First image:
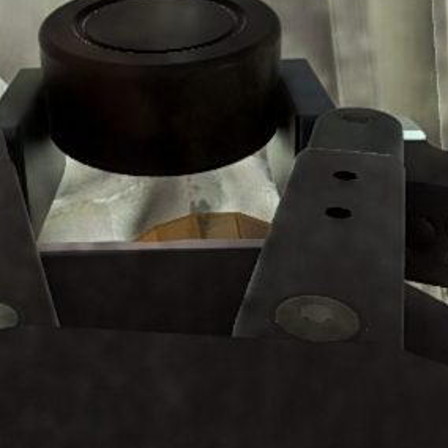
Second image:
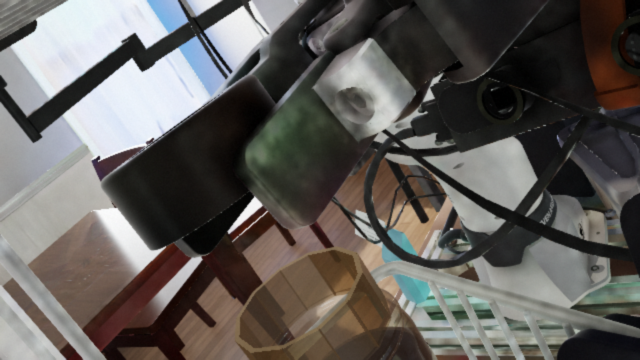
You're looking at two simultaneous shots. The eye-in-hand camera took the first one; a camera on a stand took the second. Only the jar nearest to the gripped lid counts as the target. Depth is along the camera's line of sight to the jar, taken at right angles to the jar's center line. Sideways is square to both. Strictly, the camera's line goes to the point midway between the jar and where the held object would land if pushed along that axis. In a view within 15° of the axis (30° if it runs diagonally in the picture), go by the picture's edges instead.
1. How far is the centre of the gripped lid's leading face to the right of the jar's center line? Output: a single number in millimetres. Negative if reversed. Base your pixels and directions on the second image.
0.0
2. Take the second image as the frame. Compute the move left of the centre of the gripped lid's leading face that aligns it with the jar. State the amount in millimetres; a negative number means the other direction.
0.0
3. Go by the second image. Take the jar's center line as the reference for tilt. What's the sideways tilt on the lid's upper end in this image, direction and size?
Left, 3°
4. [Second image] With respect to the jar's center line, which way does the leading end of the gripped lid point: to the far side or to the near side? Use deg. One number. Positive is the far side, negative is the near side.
-10
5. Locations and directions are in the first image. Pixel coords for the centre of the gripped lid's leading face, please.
[163, 115]
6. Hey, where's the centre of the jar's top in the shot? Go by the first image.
[197, 261]
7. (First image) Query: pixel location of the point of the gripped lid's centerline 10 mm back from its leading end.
[161, 67]
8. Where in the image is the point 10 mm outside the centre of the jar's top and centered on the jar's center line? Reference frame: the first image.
[188, 221]
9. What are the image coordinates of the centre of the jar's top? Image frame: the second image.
[297, 295]
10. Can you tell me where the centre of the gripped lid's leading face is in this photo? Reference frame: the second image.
[225, 192]
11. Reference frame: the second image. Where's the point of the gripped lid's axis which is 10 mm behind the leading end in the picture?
[200, 158]
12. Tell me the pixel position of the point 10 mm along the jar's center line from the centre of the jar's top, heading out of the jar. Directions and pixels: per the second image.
[277, 267]
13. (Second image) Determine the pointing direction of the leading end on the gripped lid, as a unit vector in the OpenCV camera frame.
[0.57, 0.80, 0.20]
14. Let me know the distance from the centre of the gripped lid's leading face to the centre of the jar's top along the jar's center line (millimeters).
34.3
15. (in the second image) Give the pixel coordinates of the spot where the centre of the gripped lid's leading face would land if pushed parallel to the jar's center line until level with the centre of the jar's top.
[297, 295]
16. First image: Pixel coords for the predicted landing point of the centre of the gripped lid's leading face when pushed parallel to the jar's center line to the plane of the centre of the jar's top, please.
[197, 261]
